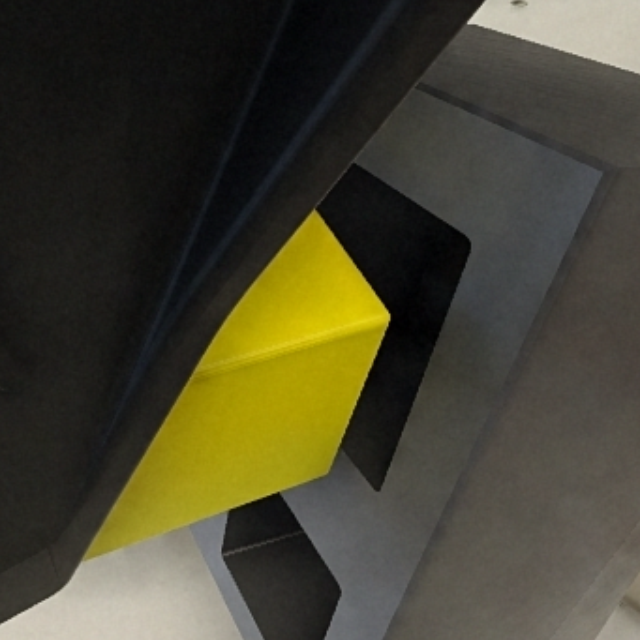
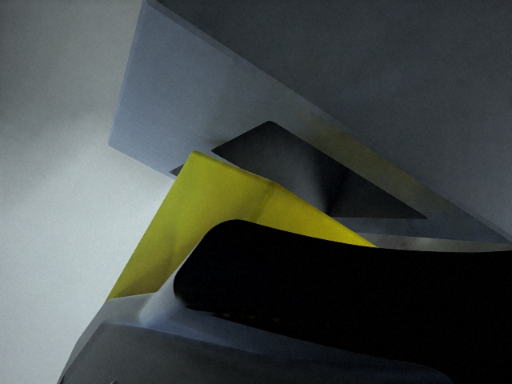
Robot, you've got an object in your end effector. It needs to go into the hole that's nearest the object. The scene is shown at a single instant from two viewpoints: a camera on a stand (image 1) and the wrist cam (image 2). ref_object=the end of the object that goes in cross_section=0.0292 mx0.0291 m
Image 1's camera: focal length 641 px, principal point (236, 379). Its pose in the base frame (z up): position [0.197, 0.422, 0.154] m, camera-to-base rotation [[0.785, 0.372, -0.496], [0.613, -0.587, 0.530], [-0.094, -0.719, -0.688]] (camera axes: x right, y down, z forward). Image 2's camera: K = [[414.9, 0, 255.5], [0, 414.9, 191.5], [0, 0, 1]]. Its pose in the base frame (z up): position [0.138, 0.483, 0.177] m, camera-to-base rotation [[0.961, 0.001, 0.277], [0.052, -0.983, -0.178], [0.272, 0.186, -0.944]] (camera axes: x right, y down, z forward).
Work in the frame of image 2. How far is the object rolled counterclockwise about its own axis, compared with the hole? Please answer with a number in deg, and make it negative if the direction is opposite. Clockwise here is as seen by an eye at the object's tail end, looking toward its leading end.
-15

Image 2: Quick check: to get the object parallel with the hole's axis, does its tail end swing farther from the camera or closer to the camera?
Closer

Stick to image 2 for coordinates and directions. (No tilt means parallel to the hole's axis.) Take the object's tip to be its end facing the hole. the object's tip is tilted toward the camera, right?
yes

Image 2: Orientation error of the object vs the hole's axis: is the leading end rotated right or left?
Right

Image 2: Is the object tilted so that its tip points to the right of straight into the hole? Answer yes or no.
yes

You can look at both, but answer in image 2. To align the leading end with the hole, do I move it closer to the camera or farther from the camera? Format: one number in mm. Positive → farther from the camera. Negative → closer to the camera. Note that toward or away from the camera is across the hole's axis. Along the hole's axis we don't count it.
0.2

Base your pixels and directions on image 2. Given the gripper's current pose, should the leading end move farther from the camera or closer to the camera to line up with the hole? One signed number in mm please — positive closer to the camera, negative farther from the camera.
-0.2

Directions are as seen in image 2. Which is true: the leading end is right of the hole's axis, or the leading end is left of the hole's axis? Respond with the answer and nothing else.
Left

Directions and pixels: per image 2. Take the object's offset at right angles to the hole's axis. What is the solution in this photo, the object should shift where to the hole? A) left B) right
B

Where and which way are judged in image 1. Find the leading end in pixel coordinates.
(294, 307)

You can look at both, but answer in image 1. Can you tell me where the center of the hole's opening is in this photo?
(336, 306)

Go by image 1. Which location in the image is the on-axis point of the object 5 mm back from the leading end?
(253, 319)

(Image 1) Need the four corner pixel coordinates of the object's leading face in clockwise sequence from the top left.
(253, 116), (396, 315), (330, 475), (235, 302)

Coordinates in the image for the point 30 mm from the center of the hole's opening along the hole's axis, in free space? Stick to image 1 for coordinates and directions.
(68, 341)

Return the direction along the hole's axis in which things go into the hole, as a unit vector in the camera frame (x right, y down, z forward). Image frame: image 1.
[0.90, -0.16, 0.40]

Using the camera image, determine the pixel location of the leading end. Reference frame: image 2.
(288, 199)

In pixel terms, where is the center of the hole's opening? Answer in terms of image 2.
(306, 180)

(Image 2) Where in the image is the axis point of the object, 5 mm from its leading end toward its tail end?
(274, 224)

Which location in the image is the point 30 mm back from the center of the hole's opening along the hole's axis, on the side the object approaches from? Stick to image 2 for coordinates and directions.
(235, 342)

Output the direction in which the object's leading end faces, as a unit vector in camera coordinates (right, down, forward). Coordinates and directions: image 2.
[0.49, -0.87, 0.04]

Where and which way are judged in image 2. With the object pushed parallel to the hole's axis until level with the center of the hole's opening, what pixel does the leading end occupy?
(298, 176)

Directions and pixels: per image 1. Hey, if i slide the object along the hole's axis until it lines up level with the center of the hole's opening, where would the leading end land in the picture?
(329, 302)

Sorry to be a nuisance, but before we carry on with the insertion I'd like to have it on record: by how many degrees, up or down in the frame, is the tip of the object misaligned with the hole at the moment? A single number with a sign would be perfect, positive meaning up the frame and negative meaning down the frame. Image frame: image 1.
+8°
